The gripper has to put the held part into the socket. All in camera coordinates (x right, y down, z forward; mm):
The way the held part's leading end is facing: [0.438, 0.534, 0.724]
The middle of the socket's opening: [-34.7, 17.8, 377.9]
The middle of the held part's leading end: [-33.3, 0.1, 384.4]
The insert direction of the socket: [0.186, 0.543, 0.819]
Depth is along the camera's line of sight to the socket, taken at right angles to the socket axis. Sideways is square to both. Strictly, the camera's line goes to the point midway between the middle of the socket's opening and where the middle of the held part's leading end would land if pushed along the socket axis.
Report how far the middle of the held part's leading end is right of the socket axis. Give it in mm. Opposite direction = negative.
+9.7

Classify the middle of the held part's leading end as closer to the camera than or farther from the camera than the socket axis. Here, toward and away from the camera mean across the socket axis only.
farther

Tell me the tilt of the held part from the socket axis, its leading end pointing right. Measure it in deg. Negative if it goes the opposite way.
+13

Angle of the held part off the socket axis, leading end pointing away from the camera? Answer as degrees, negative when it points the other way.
-9
